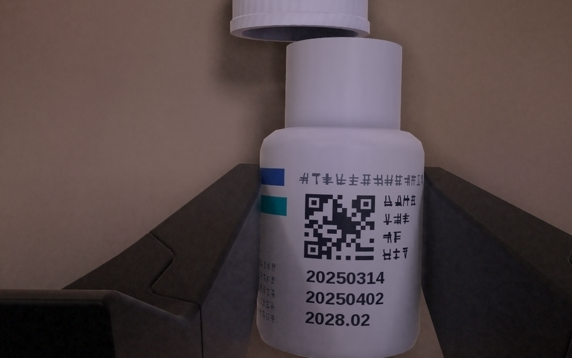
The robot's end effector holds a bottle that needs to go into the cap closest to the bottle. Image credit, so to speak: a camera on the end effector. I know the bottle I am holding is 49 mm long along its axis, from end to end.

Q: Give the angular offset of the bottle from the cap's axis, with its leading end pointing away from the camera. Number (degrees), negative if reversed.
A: 4
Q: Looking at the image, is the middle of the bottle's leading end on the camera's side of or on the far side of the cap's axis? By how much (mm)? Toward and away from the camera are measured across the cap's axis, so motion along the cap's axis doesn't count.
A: 8 mm to the camera's side
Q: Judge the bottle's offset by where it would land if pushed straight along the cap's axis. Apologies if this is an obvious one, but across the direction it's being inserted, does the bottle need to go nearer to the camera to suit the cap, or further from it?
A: further
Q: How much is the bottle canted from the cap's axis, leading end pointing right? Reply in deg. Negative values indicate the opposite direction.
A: 0
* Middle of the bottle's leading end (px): (343, 48)
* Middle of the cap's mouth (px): (299, 34)
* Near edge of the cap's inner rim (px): (297, 26)
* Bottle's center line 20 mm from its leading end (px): (341, 169)
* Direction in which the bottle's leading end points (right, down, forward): [0.02, -1.00, -0.03]
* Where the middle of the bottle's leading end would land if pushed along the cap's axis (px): (344, 28)
